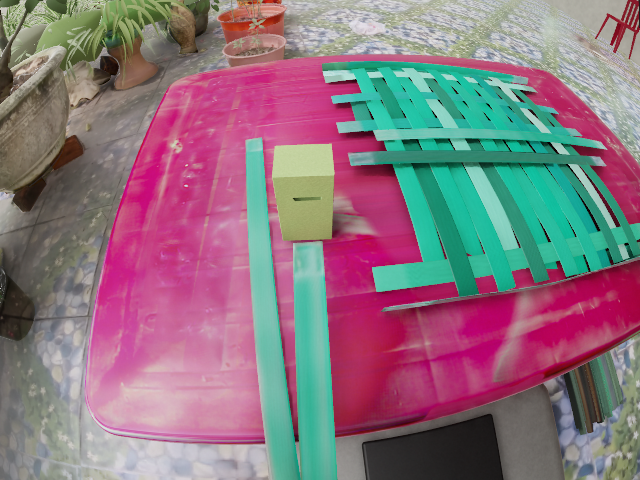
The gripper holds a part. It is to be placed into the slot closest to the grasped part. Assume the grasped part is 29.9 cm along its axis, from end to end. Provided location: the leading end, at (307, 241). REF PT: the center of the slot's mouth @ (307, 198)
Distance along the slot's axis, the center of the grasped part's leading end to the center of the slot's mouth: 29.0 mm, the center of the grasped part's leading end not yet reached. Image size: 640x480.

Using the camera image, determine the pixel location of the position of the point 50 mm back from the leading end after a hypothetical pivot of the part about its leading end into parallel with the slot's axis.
(309, 333)

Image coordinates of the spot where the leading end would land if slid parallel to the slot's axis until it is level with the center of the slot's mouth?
(307, 200)

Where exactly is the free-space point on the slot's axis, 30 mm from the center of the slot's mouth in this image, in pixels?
(308, 242)

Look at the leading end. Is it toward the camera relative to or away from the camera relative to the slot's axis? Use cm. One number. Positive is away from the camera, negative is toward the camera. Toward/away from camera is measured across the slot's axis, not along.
0.1

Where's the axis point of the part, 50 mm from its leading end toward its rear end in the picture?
(311, 335)

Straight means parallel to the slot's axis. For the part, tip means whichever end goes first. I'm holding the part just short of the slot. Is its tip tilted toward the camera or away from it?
Toward the camera.

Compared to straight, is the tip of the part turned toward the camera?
Yes

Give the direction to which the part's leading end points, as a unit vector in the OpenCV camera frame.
[-0.05, -0.86, 0.51]
